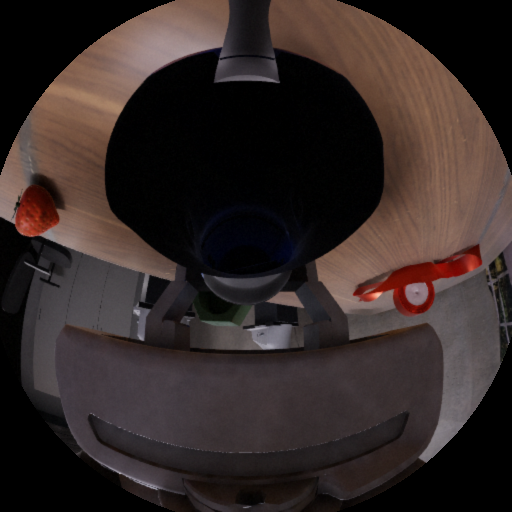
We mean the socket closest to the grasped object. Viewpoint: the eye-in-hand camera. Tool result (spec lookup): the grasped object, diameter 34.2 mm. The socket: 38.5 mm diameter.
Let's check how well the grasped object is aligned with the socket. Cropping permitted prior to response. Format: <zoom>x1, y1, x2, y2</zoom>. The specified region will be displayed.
<zoom>100, 80, 380, 360</zoom>
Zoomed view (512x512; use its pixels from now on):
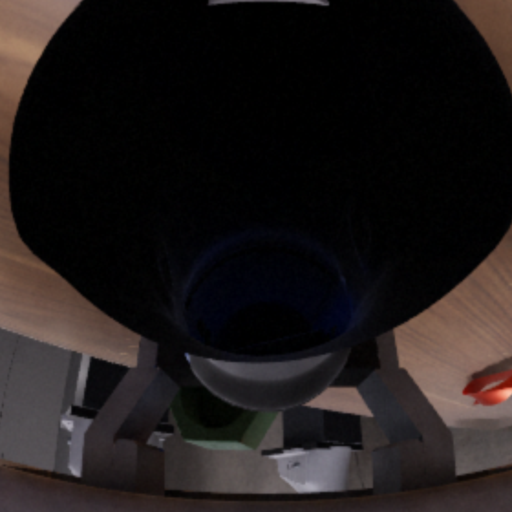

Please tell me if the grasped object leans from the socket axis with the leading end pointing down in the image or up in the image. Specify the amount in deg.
13° up

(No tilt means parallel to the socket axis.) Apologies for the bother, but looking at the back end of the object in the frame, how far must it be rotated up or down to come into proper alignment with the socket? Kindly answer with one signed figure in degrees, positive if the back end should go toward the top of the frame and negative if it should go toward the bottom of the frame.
+13°

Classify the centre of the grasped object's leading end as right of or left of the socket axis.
right

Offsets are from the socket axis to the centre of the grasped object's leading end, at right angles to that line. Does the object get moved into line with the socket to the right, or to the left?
left

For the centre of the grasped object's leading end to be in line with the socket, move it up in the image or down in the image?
up

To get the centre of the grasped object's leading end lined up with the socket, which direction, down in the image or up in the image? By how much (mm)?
3.7 mm up
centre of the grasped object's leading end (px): [267, 360]
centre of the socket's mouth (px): [214, 392]
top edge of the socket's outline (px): [216, 357]
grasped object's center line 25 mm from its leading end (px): [267, 349]
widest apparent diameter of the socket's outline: 73 px
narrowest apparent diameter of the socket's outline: 67 px
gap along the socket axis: 52.5 mm
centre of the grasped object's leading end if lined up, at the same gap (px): [171, 354]
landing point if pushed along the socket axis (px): [286, 397]
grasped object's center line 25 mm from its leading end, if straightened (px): [252, 329]
